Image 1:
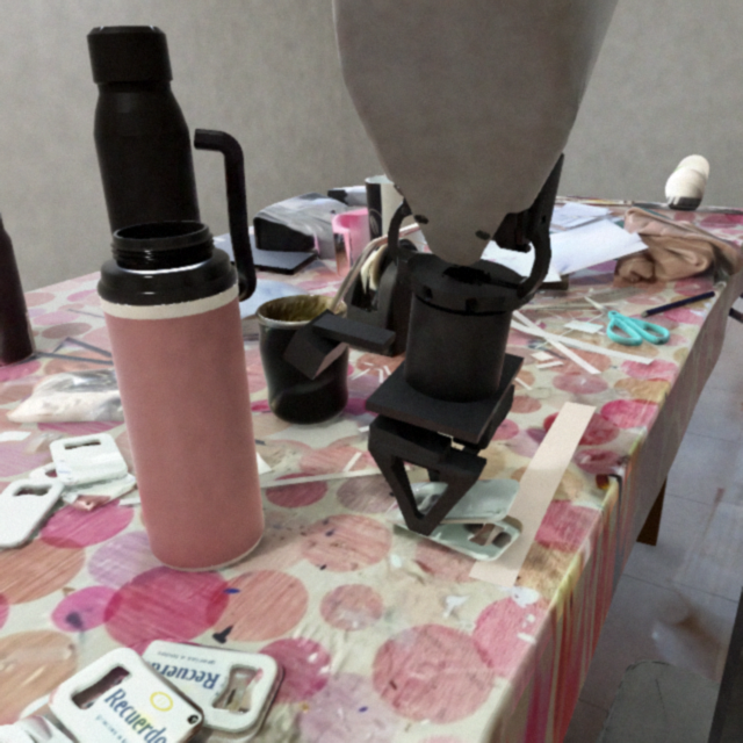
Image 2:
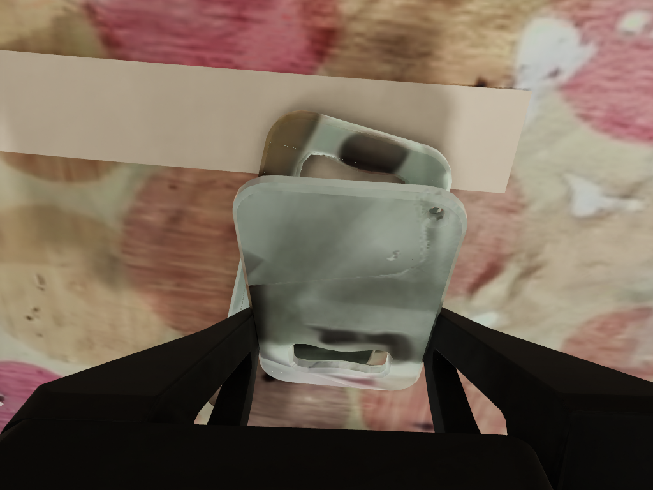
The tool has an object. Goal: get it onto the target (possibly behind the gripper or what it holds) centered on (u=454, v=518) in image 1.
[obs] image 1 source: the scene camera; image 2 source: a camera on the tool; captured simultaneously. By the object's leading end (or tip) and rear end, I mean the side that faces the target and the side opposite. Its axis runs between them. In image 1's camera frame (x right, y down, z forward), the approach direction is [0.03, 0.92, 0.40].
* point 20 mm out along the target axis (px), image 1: [455, 493]
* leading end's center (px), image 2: [343, 299]

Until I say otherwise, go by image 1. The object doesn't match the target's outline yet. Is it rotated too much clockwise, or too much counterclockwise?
It's rotated too much counterclockwise.

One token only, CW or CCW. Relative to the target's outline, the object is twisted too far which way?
CCW

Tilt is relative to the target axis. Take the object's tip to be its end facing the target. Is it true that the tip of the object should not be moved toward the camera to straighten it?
Yes

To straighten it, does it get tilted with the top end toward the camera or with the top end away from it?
Top toward

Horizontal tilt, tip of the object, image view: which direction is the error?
Right

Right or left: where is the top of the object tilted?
left
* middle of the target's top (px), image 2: [326, 266]
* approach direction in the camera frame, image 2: [0.07, -0.53, 0.84]
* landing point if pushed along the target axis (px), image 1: [452, 523]
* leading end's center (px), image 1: [452, 504]

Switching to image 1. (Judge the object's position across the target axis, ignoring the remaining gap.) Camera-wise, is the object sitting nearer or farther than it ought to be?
nearer

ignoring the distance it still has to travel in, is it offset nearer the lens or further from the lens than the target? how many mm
nearer the lens, 5 mm
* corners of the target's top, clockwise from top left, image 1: [382, 514], [423, 482], [528, 522], [491, 561]
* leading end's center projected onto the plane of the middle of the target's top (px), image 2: [345, 267]

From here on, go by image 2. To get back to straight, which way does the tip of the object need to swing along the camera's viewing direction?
Away from the camera

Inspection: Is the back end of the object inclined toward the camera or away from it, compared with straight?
The back end is inclined 16° away from the camera.
